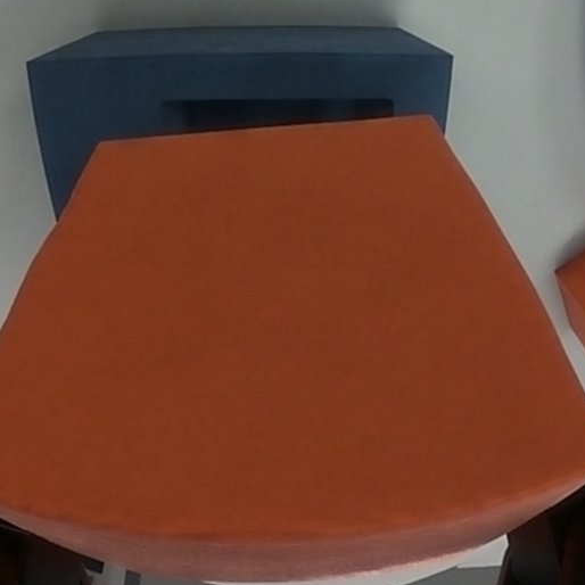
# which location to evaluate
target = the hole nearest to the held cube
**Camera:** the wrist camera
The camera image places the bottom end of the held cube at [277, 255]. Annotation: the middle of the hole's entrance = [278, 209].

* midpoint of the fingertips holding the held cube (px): [273, 296]
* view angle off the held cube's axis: 45 degrees
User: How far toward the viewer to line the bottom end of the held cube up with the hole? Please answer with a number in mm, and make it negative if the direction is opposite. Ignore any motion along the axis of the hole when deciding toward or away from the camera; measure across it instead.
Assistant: -7.3
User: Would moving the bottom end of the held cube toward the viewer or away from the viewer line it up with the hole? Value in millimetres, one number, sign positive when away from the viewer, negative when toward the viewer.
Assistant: 7.3
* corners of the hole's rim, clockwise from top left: [159, 100], [394, 98], [373, 291], [183, 294]
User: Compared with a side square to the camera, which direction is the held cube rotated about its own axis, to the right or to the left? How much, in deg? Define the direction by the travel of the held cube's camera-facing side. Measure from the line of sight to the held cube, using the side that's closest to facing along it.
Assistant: left, 4 degrees
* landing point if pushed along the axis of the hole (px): [276, 185]
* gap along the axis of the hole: 32.1 mm
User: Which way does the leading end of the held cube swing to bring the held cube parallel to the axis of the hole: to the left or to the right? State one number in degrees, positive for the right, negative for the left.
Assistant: 0
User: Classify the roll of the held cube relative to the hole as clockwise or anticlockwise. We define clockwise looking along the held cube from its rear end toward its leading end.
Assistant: anticlockwise
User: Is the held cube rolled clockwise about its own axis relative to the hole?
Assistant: no
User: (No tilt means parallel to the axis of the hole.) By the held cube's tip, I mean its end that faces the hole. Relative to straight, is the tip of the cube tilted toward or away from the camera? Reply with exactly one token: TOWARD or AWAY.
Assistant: TOWARD
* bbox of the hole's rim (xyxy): [159, 98, 394, 294]
